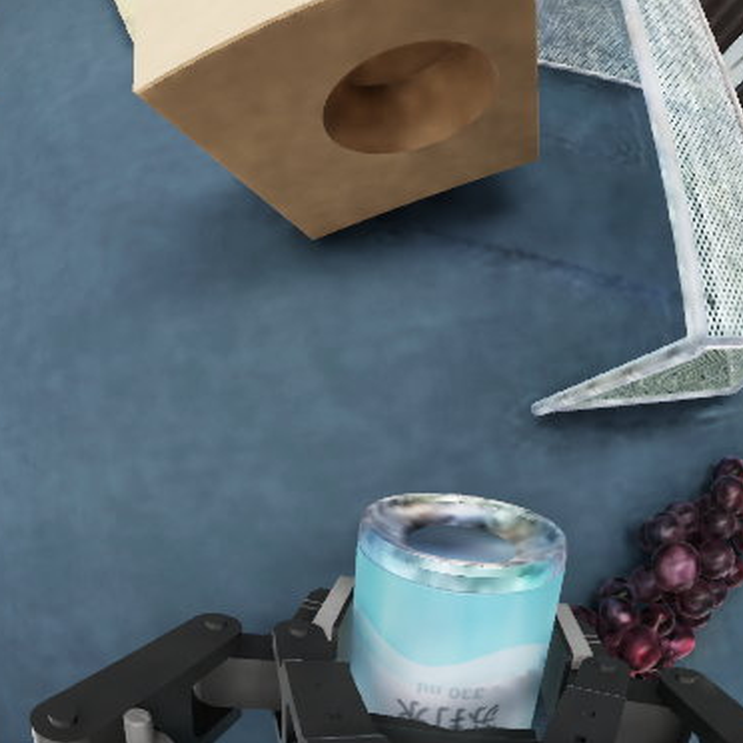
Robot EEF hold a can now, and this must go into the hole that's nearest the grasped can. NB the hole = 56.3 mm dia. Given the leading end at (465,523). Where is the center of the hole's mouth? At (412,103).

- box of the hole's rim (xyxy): [323, 40, 498, 153]
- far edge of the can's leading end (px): (470,495)
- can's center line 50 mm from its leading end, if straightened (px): (521,686)
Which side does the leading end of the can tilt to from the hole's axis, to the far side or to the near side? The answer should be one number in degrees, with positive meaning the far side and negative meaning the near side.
-12
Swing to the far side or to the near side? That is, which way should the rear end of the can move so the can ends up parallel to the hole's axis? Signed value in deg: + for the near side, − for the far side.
12
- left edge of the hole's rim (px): (325,130)
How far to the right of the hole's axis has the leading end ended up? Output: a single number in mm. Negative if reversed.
-21
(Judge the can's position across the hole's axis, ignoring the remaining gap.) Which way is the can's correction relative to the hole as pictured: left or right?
Right
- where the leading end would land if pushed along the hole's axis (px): (346,125)
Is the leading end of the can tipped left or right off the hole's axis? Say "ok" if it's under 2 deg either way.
right
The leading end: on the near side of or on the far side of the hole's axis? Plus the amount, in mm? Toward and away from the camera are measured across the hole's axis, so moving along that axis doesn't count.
far side, 1 mm
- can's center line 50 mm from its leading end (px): (444,676)
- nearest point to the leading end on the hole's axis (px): (543,499)
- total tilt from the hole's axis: 27 deg
